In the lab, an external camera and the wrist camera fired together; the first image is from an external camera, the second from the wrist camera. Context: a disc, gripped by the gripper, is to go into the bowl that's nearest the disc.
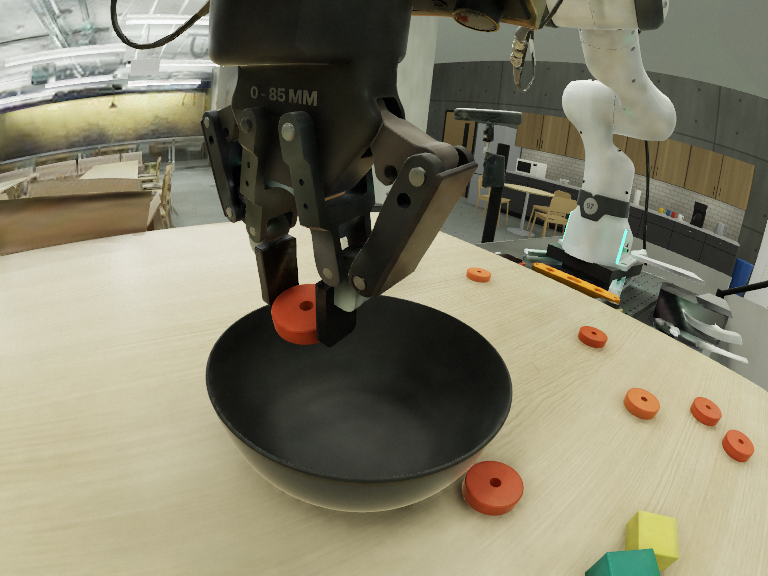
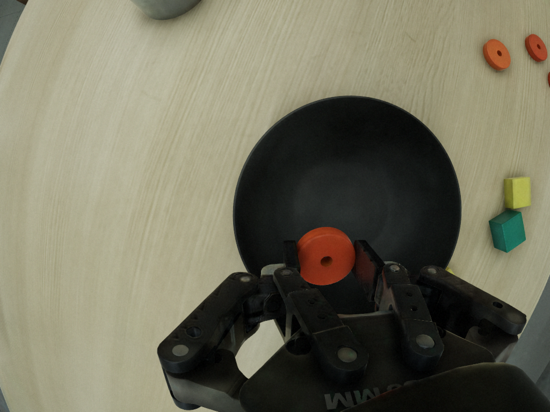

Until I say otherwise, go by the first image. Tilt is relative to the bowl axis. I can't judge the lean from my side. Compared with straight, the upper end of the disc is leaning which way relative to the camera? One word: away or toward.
toward

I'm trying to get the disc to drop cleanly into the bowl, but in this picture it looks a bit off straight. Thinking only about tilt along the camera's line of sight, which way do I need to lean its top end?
Away from the camera

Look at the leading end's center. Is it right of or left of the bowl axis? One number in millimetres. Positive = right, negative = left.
-30

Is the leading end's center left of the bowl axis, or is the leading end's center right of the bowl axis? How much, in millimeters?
30 mm left

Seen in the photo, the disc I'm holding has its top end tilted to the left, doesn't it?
Yes
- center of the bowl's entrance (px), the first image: (361, 355)
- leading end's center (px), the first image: (308, 319)
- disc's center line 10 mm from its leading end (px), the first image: (305, 305)
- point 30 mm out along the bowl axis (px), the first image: (365, 307)
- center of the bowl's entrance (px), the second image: (355, 218)
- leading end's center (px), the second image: (323, 252)
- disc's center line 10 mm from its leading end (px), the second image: (326, 261)
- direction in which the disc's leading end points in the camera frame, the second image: [-0.02, -0.38, 0.93]
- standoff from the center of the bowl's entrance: 20 mm
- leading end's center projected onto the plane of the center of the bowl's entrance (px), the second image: (321, 244)
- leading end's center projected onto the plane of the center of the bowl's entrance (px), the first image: (308, 351)

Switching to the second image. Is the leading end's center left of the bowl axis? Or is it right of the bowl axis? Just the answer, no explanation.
left

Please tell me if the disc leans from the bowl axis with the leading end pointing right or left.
left

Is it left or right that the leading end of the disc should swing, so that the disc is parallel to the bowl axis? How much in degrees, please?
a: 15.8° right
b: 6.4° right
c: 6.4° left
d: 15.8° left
b
